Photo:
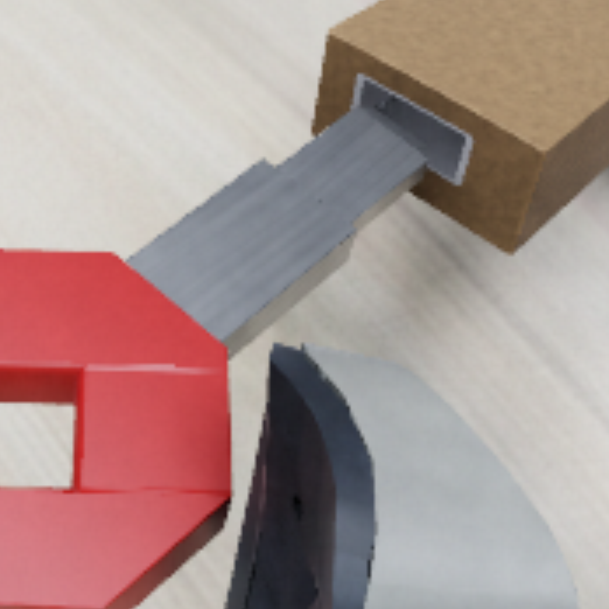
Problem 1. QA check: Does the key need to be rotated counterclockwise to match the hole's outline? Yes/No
Yes

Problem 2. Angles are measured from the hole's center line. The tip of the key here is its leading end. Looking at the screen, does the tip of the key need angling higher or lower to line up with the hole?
Lower

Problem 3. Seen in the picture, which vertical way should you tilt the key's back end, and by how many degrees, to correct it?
Up, 3°

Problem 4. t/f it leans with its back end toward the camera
false
